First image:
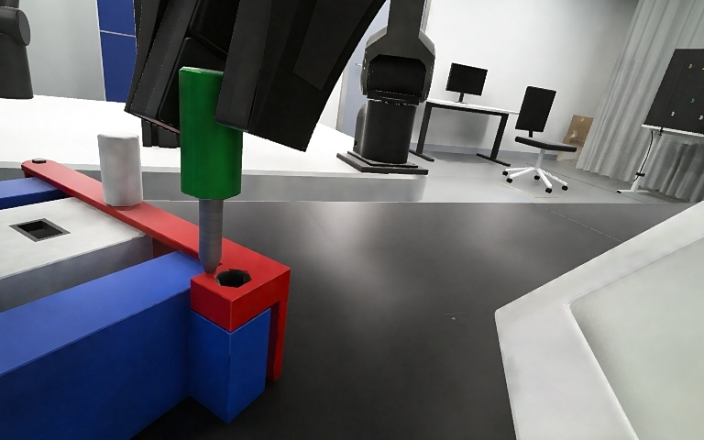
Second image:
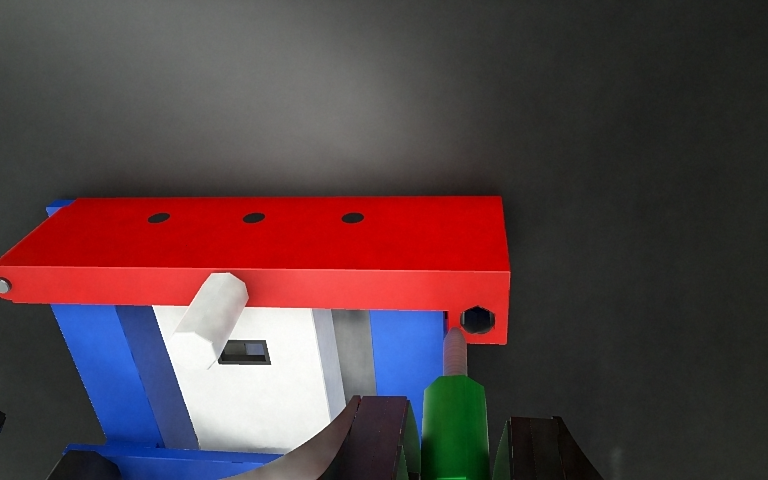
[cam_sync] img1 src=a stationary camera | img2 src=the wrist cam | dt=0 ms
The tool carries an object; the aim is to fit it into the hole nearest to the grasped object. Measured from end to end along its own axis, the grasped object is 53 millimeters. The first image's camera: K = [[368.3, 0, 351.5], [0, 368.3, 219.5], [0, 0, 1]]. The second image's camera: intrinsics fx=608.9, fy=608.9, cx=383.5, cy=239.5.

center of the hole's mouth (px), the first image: (232, 277)
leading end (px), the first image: (210, 271)
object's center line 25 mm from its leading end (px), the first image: (211, 187)
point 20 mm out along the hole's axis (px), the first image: (235, 211)
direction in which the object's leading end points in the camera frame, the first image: [-0.15, 0.92, 0.37]
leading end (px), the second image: (454, 330)
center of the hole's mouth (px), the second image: (477, 321)
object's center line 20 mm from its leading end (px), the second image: (455, 382)
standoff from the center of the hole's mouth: 1 mm
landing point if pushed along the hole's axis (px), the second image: (454, 328)
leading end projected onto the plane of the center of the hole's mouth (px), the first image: (210, 273)
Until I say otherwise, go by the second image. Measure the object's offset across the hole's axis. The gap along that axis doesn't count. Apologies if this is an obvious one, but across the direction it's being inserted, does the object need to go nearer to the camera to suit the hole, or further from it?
nearer
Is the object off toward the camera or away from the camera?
away from the camera
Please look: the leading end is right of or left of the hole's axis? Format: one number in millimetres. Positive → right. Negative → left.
-6
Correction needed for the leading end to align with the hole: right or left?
right
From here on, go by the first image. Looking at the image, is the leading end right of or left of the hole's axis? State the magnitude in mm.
6 mm left
